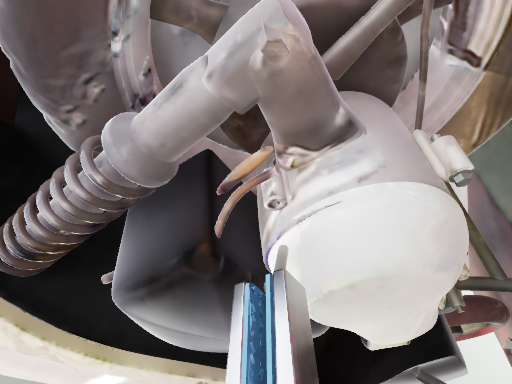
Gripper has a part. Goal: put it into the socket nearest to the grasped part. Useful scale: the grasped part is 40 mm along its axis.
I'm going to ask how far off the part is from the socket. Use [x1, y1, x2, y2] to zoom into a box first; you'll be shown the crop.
[230, 170, 360, 300]
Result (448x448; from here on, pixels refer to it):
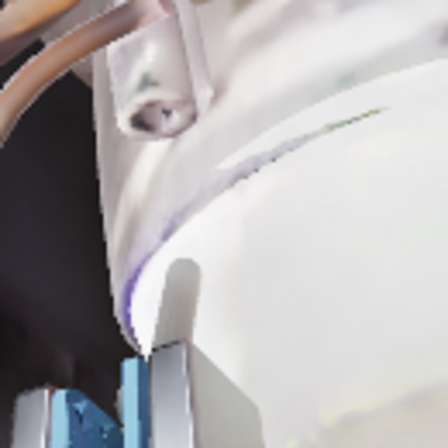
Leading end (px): (184, 270)
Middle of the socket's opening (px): (158, 119)
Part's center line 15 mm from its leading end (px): (175, 323)
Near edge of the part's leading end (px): (184, 254)
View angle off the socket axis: 56°
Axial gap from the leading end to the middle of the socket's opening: 30.1 mm
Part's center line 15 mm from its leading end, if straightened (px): (198, 357)
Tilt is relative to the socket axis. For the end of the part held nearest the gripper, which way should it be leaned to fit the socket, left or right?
right
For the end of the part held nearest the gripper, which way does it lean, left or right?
left
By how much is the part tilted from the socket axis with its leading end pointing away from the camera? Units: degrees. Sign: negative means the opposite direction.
33
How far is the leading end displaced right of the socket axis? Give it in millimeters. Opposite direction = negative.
0.5
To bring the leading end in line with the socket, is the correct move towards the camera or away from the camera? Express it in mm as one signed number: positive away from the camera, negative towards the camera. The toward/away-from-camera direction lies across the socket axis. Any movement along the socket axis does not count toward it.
-0.7
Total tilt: 34°
